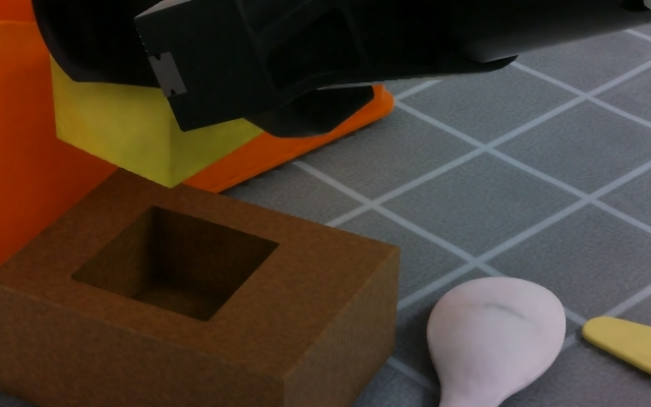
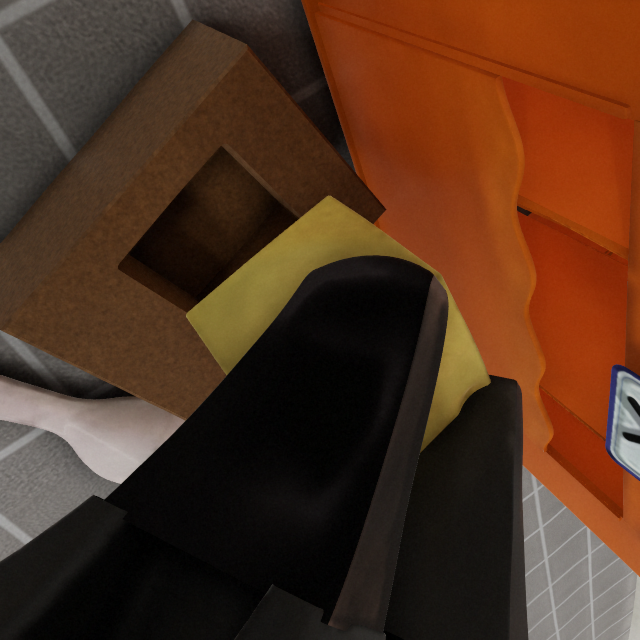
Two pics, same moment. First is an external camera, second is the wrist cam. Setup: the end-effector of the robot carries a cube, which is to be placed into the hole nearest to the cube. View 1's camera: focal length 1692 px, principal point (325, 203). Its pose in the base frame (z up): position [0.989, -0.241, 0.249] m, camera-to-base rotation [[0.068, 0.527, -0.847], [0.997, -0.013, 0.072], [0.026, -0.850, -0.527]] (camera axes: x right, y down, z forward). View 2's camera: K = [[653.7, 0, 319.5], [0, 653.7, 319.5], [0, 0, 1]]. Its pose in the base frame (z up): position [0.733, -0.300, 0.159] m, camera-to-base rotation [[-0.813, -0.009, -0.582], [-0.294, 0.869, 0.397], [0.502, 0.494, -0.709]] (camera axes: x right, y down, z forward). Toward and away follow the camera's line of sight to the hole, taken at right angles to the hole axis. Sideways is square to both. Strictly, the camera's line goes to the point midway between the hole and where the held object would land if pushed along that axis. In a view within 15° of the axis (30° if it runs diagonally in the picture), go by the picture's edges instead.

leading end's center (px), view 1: (165, 133)
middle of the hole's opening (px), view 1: (177, 260)
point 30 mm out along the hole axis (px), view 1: (174, 147)
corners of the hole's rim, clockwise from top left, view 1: (68, 278), (152, 204), (283, 243), (205, 323)
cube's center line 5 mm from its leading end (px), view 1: (165, 113)
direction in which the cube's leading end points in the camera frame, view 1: [-0.01, 0.85, 0.53]
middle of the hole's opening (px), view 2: (224, 248)
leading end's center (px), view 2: (298, 309)
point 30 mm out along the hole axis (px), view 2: (284, 310)
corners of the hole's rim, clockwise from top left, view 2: (224, 140), (318, 233), (224, 338), (114, 266)
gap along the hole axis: 33.1 mm
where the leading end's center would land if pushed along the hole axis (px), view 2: (230, 241)
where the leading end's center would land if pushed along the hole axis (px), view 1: (169, 258)
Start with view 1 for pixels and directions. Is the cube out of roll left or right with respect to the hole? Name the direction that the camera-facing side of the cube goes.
left
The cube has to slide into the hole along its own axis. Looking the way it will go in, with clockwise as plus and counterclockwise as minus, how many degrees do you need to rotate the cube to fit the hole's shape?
-11°
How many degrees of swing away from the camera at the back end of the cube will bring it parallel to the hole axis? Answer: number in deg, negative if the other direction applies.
0
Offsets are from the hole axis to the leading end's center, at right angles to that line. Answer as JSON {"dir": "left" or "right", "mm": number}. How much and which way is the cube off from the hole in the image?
{"dir": "left", "mm": 1.9}
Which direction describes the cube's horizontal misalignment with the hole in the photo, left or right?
Left
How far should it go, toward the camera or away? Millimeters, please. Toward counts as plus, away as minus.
+1.1 mm
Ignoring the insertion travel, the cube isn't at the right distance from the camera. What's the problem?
It's too far from the camera.
